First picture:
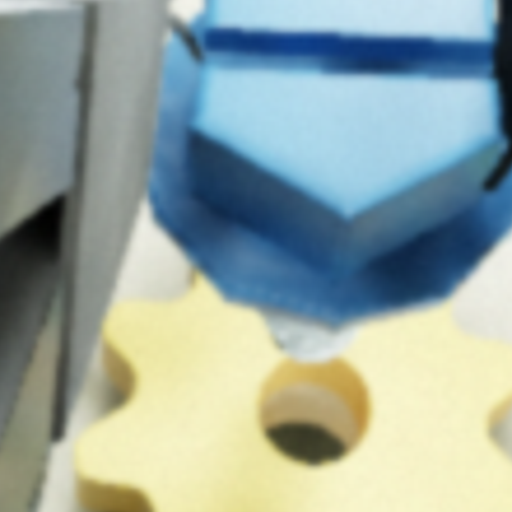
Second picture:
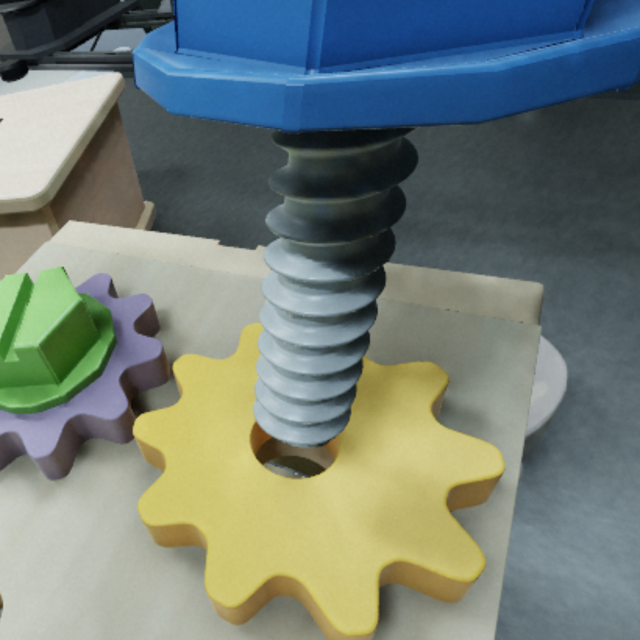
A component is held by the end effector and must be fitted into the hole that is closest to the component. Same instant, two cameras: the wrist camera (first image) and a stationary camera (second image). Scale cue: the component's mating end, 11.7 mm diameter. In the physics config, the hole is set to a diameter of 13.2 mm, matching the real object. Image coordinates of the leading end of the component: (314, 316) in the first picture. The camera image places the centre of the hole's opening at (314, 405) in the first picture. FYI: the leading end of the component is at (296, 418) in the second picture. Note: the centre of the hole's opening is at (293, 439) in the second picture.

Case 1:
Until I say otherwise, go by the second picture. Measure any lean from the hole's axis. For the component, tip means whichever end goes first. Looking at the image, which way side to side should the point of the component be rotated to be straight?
Right
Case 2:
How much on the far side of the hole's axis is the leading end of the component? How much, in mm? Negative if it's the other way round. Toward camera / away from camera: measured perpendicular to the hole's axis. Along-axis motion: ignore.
-5
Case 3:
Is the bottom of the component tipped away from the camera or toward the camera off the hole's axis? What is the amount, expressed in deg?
7° toward
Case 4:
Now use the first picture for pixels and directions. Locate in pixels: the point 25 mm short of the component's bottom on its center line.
(329, 228)
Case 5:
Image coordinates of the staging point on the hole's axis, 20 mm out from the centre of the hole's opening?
(339, 323)
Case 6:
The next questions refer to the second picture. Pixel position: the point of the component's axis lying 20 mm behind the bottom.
(314, 299)
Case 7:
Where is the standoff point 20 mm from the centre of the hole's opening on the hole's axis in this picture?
(290, 359)
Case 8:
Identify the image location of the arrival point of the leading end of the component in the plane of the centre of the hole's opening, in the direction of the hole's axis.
(297, 466)
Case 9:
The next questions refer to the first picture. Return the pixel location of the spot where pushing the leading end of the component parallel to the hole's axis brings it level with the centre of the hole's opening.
(300, 369)
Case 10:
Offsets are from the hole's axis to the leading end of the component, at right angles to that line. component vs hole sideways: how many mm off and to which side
3 mm, left
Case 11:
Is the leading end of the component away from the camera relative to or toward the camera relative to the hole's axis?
away
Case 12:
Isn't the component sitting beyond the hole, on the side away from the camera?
Yes
